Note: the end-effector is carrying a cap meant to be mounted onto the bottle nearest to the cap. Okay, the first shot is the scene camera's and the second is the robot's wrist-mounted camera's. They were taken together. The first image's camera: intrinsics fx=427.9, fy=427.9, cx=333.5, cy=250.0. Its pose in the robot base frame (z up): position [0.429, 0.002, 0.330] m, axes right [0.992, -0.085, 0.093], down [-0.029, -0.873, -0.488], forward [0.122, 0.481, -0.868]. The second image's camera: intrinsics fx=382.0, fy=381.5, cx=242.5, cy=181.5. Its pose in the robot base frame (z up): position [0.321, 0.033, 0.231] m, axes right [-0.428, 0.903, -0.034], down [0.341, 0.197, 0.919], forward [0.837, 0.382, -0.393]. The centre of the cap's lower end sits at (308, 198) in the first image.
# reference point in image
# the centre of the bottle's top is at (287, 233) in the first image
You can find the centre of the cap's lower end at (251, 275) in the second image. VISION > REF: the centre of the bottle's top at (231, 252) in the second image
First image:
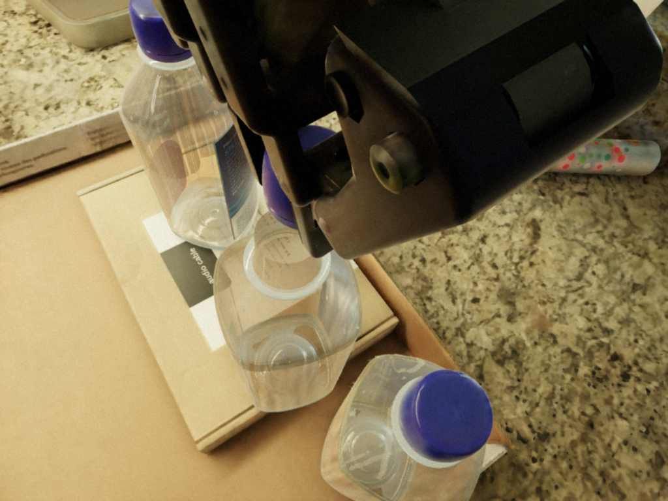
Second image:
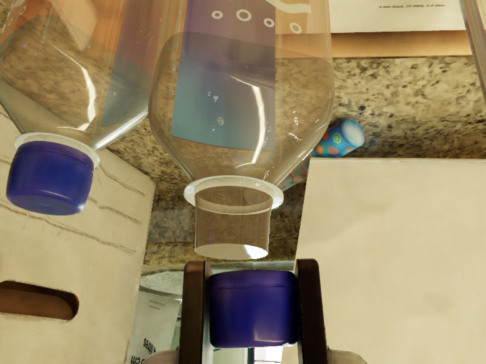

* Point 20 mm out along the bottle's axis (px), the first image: (287, 199)
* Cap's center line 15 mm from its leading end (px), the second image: (253, 323)
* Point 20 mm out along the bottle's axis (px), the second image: (227, 319)
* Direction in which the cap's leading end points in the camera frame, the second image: [-0.04, -0.93, 0.36]
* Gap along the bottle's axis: 5 mm
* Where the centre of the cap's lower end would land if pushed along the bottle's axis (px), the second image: (251, 260)
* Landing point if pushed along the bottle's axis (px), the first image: (307, 207)
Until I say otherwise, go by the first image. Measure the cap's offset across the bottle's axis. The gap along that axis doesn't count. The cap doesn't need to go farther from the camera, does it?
No, it doesn't.
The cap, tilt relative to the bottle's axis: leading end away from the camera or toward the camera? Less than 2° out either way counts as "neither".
Toward
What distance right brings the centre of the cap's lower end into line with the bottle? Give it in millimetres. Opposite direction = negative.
-7
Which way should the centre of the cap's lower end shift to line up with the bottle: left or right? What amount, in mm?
7 mm left
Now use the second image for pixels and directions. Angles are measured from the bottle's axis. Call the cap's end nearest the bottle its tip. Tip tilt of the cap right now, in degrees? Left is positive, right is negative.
+4°
